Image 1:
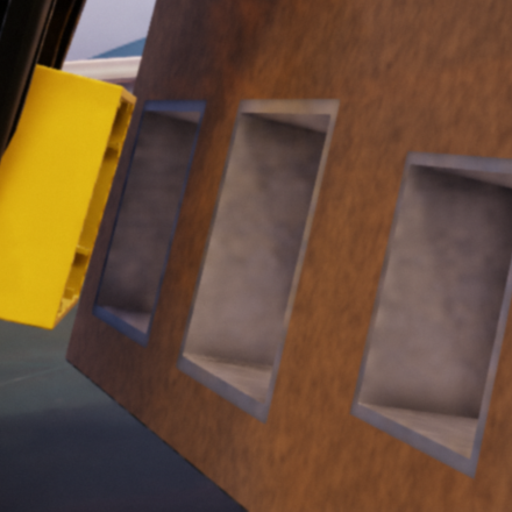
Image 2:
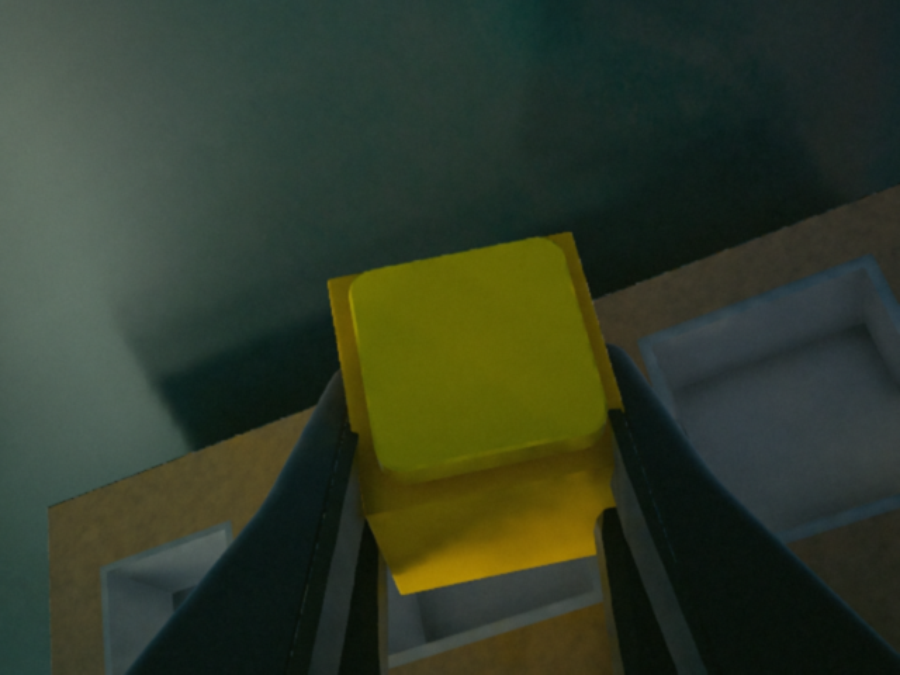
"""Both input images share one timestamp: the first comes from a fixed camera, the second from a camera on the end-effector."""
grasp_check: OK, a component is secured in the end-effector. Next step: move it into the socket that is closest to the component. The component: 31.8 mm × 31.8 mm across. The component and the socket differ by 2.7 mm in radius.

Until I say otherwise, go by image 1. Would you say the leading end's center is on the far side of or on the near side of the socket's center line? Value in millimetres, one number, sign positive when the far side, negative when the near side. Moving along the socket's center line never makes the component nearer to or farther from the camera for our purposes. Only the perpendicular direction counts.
10.5
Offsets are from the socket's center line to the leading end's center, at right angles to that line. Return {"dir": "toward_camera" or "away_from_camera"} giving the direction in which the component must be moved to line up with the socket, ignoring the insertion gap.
{"dir": "toward_camera"}
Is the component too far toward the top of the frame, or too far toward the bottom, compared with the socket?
Too far toward the top
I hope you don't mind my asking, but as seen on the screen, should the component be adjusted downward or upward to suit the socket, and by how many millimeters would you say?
Downward, 1.5 mm
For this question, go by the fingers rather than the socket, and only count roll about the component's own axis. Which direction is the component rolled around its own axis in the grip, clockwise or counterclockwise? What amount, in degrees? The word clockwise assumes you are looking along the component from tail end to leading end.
Counterclockwise, 9°
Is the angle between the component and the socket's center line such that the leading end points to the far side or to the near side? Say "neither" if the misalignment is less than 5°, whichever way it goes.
Near side
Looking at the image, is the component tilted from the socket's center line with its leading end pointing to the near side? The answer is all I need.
Yes
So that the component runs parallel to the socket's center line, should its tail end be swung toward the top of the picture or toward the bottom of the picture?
Down
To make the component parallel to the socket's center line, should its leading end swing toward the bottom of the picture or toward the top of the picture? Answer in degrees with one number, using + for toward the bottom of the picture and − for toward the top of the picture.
-3
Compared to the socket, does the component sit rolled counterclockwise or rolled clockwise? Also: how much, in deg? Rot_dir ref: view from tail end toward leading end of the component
Clockwise, 2°
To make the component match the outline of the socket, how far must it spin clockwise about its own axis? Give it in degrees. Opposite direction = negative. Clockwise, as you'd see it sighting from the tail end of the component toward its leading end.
-2
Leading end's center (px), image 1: (98, 203)
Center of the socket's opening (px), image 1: (251, 243)
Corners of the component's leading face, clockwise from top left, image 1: (123, 86), (137, 97), (77, 303), (52, 331)
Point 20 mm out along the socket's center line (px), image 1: (107, 216)
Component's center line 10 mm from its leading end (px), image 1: (24, 185)
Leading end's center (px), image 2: (485, 472)
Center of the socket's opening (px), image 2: (462, 518)
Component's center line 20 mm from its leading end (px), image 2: (480, 423)
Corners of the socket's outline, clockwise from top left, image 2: (348, 456), (535, 387), (594, 590), (385, 657)
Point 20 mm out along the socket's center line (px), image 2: (419, 485)
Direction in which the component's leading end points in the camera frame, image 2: [0.06, 0.45, 0.89]
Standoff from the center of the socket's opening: 19.1 mm
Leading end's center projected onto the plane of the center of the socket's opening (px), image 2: (520, 505)
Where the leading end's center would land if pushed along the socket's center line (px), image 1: (230, 228)
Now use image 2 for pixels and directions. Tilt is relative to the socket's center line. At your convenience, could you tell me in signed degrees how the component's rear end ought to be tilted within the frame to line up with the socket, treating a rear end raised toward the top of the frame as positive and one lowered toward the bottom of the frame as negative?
-2°
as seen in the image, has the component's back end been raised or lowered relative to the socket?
it's been raised.
